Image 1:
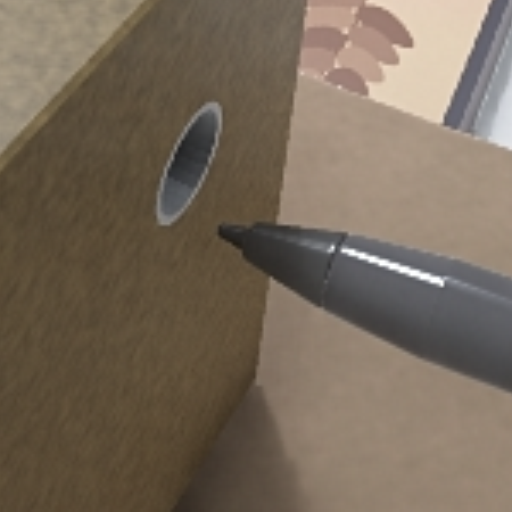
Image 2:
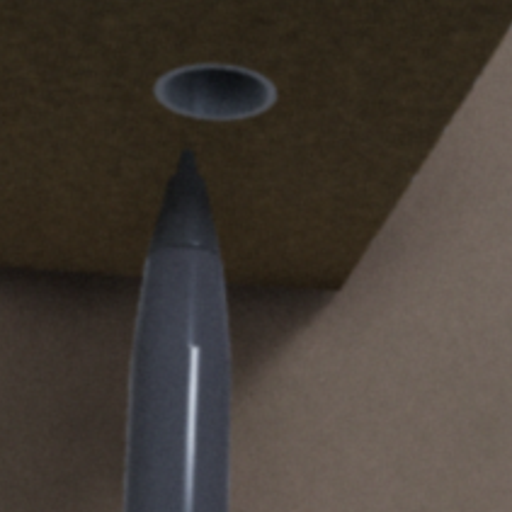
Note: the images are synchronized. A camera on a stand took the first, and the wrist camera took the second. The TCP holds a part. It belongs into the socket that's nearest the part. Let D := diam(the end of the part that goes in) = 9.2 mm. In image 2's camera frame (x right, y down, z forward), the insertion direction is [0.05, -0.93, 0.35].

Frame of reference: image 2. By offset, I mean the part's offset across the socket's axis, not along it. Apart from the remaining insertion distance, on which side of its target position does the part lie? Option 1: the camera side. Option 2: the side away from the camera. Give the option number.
2

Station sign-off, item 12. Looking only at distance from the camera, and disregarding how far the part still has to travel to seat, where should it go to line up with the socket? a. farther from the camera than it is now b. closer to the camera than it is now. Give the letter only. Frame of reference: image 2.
b

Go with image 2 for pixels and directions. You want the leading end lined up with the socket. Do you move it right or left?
right

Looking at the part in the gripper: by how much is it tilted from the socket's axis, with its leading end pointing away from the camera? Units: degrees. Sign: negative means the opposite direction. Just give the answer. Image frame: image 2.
+3.8

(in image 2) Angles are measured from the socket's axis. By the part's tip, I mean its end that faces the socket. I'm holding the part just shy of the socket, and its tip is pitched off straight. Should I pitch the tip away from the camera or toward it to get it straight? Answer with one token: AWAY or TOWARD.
TOWARD

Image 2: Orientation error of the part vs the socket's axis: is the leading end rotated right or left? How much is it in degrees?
left, 1.3°

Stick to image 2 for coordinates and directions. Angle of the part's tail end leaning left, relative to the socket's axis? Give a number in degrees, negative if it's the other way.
-1.3
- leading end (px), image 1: x=216, y=228
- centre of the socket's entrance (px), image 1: x=189, y=163
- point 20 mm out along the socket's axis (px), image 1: x=390, y=248
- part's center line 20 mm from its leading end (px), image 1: x=421, y=302
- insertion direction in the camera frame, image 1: [-0.91, -0.33, 0.24]
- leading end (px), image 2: x=187, y=148
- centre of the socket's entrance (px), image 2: x=215, y=93
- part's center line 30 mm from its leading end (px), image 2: x=178, y=446
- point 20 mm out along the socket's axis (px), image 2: x=206, y=289
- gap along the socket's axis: 4.3 mm
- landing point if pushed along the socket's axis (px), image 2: x=189, y=110
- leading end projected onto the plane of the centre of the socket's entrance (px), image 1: x=175, y=210
